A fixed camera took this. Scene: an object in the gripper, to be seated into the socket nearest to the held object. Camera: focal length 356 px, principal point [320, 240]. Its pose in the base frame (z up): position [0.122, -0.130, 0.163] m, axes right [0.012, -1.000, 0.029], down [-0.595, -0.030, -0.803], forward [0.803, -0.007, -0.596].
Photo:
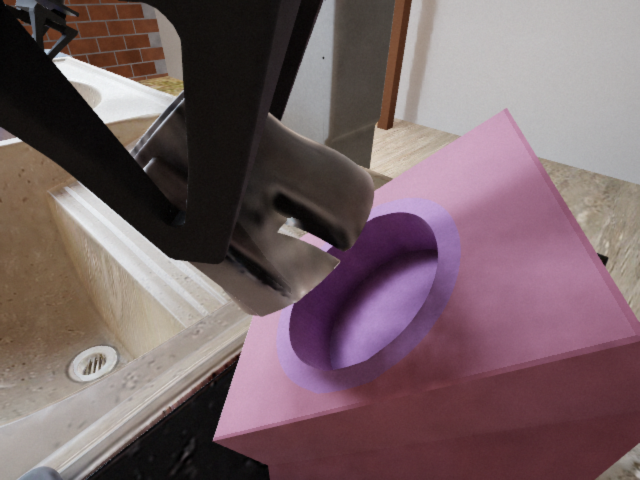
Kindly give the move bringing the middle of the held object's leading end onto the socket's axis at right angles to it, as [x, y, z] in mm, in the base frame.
[-3.8, -1.6, 1.6]
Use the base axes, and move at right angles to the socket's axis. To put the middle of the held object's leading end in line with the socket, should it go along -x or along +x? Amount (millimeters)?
-x, 3.8 mm
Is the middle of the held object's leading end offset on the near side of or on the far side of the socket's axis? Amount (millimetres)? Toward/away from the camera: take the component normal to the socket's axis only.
Far side, 4.4 mm
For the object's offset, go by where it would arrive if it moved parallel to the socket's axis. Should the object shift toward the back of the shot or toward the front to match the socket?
Toward the front
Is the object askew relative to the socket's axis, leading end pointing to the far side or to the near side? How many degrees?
Far side, 0.7°
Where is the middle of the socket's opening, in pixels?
[353, 284]
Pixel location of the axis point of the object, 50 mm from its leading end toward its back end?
[183, 137]
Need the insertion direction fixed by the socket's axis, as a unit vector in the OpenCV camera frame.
[0.68, 0.60, 0.43]
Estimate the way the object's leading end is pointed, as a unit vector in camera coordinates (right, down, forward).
[0.67, 0.60, 0.44]
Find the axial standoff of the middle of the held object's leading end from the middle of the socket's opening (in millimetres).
26.1 mm
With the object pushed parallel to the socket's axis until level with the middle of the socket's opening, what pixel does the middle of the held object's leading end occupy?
[348, 280]
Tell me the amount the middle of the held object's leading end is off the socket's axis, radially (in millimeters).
4.4 mm
